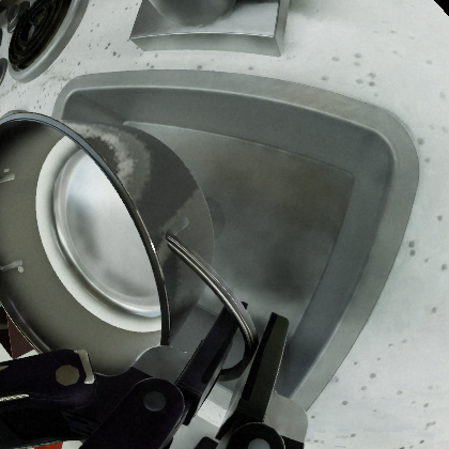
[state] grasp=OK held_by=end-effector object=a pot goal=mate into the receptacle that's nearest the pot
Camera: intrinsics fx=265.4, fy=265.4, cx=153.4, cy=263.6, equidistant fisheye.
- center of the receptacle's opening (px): [155, 219]
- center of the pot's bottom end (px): [119, 229]
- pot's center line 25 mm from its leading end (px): [89, 244]
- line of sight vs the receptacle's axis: 33°
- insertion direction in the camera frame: [0.55, -0.16, 0.82]
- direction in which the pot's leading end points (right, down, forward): [0.52, -0.40, 0.75]
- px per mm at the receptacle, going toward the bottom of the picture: 1.7
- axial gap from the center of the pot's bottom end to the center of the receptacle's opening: 13.7 mm
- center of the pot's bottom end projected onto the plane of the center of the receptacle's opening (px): [134, 228]

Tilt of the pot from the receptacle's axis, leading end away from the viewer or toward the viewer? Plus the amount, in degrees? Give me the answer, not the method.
toward, 1°

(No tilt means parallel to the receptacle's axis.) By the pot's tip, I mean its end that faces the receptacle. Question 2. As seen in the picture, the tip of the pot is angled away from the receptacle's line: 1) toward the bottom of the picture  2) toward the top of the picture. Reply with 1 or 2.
2

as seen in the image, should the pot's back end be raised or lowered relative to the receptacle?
it should be raised.

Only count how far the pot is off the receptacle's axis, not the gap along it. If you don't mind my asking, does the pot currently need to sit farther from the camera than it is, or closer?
closer

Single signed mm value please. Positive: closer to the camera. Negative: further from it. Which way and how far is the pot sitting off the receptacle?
-15.8
